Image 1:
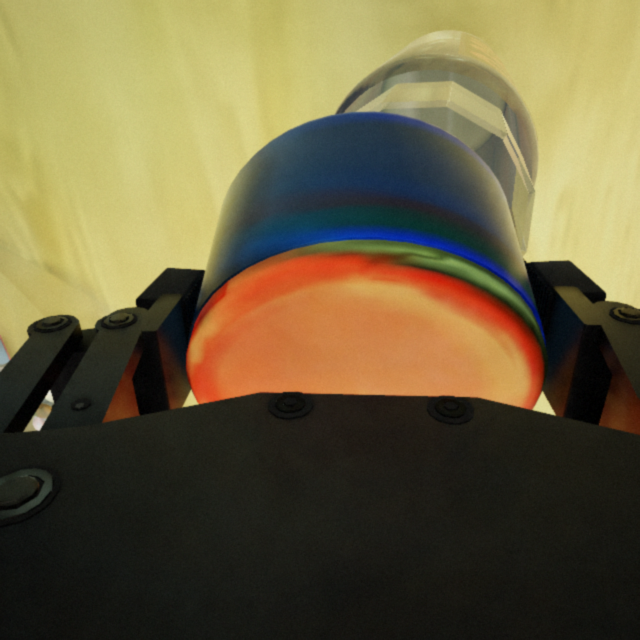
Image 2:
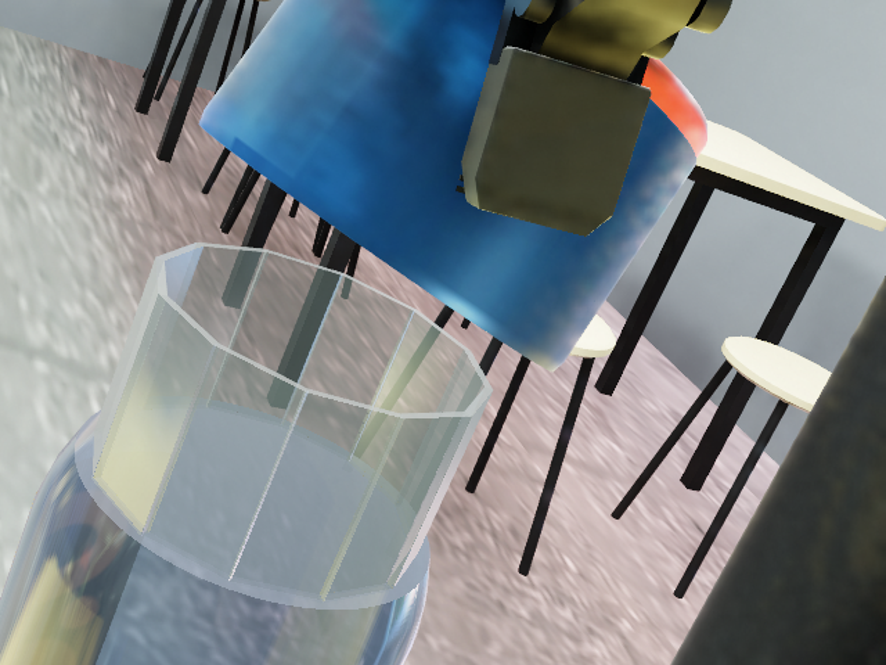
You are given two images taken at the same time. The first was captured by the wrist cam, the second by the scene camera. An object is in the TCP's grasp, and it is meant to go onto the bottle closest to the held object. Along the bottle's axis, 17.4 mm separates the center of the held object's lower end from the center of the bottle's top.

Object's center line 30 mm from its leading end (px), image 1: (361, 350)
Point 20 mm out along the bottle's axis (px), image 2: (374, 210)
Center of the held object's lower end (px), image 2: (378, 248)
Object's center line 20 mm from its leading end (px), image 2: (457, 135)

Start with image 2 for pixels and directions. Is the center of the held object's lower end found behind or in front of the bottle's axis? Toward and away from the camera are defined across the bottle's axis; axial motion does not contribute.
In front

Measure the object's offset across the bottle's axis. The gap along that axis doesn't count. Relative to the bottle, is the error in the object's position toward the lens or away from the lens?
Toward the lens
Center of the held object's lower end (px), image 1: (361, 247)

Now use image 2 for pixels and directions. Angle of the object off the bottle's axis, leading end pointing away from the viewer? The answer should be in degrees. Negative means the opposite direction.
-14
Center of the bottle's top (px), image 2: (327, 324)
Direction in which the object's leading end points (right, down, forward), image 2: [-0.57, 0.82, 0.06]
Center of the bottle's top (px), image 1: (412, 221)
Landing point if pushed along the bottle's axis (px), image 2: (336, 351)
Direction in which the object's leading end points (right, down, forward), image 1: [0.05, -0.73, 0.68]

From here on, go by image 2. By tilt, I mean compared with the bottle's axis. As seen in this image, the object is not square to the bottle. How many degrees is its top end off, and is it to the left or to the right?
12 degrees, to the right
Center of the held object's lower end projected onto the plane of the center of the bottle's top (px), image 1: (372, 220)
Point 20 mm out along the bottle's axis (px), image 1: (404, 253)
